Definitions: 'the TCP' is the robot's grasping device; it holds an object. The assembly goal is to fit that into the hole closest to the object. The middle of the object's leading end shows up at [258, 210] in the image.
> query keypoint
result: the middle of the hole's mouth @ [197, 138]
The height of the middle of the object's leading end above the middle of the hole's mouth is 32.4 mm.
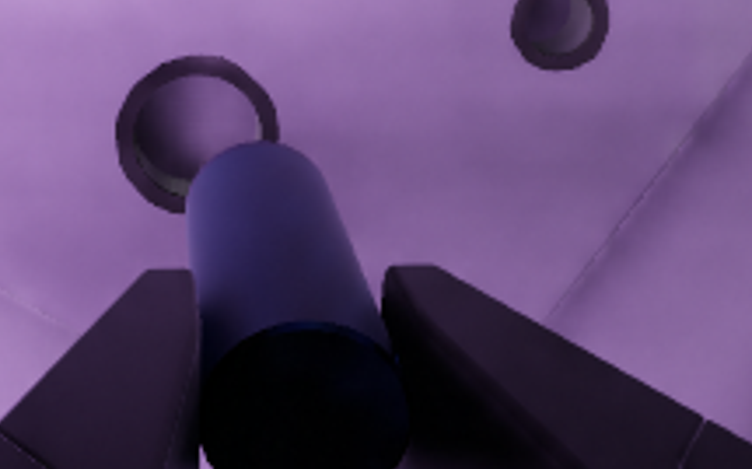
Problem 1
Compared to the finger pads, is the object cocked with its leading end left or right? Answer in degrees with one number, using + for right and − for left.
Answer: 1
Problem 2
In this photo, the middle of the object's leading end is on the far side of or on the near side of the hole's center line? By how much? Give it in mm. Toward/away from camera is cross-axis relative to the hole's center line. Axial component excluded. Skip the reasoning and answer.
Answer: 0 mm
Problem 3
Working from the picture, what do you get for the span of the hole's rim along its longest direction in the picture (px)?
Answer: 129
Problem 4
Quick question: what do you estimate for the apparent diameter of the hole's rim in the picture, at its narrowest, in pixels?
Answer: 123
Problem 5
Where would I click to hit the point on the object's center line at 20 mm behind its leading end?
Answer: [273, 277]
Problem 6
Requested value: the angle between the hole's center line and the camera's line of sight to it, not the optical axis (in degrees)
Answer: 16
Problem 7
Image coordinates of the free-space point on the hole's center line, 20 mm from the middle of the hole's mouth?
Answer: [203, 185]
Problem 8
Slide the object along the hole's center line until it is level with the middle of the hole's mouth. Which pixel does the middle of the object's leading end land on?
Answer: [238, 129]
